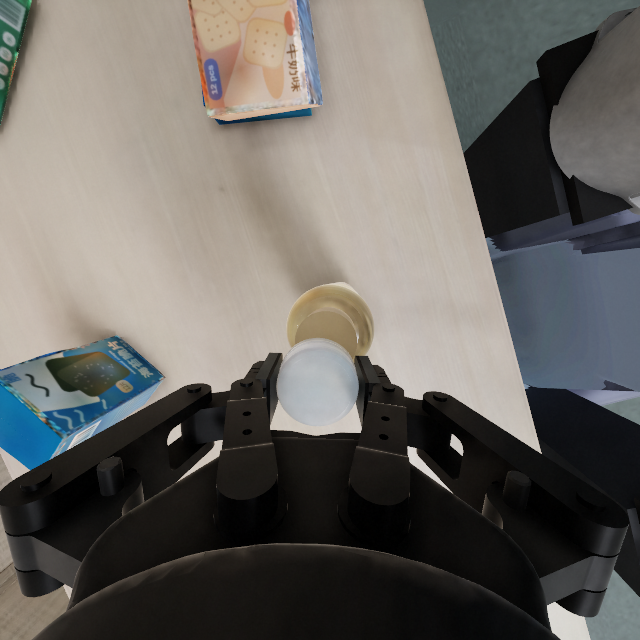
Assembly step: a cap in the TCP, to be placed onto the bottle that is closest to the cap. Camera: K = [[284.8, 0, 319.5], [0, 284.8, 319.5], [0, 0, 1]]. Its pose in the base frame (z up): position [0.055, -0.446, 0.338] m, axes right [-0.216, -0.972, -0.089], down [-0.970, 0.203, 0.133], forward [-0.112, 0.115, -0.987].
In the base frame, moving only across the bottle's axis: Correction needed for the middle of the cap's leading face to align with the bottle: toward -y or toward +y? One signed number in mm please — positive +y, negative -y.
-7.1
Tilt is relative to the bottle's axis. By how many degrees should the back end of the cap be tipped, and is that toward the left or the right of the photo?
5.2°, toward the left.
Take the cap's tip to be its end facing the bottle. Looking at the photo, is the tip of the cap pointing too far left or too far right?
It's pointing too far left.
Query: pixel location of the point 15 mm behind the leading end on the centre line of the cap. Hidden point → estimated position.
[317, 385]
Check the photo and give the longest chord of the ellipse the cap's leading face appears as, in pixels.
76
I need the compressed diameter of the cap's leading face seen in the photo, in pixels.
72
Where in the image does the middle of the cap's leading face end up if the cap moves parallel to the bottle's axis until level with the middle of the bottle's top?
[319, 370]
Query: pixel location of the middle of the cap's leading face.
[317, 374]
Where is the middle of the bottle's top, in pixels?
[325, 342]
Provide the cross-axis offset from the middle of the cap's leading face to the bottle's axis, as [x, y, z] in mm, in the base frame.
[15.1, -7.1, 0.0]
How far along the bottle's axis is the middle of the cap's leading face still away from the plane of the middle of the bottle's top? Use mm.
Unclear from nearly end-on: probably 0 to 14 mm. A side view would help.
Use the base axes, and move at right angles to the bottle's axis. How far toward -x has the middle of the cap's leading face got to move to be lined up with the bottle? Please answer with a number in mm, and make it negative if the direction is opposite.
-15.1
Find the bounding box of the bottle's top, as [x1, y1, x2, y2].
[294, 310, 357, 372]
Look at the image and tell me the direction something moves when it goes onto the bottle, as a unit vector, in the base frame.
[0.00, 0.00, -1.00]
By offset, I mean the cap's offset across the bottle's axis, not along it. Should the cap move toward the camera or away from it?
toward
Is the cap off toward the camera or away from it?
away
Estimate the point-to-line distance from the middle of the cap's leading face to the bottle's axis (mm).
16.7
